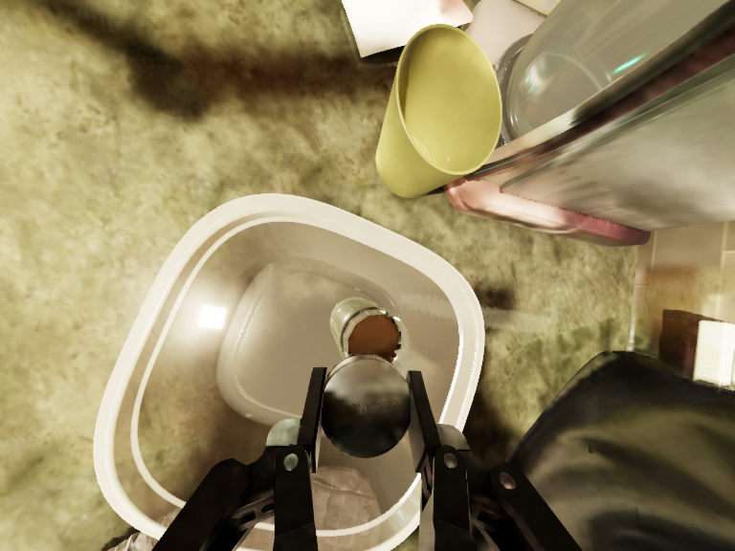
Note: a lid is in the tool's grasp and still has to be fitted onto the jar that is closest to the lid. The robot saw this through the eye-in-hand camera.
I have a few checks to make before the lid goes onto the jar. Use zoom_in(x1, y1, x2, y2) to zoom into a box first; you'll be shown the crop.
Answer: zoom_in(240, 250, 490, 500)
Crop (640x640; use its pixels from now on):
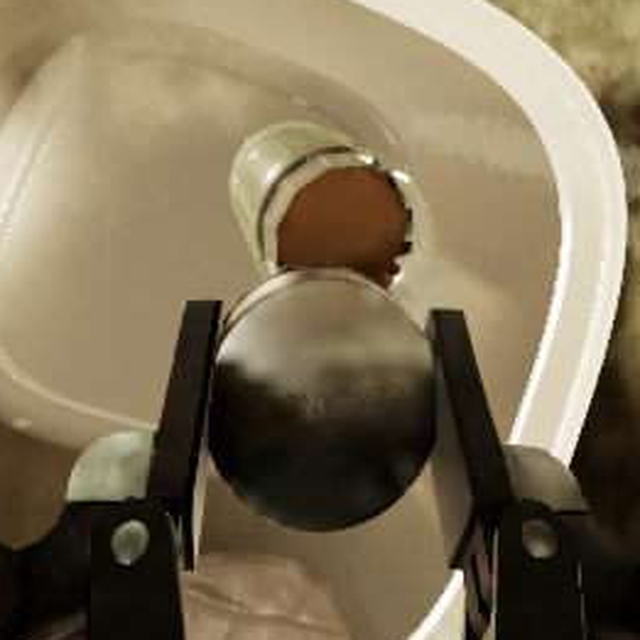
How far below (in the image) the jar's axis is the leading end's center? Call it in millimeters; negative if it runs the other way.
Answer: +25
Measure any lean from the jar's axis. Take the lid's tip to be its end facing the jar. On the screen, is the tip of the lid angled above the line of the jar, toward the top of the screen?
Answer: No
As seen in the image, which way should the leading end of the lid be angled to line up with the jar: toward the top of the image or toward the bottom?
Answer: top
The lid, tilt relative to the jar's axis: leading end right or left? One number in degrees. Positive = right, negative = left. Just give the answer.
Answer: +8.0
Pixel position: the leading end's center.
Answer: (317, 378)
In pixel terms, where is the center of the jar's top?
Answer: (354, 244)
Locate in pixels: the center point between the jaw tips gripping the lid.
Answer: (319, 330)
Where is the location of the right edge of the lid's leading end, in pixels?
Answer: (427, 371)
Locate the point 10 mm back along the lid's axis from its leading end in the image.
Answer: (321, 394)
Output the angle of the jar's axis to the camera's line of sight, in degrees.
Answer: 21.0°
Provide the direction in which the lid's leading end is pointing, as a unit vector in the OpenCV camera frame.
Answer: [-0.08, 0.17, 0.98]
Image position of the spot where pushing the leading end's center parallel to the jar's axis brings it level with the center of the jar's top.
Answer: (310, 362)
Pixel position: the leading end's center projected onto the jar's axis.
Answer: (364, 253)
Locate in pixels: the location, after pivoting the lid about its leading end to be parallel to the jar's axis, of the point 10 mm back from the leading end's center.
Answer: (329, 402)
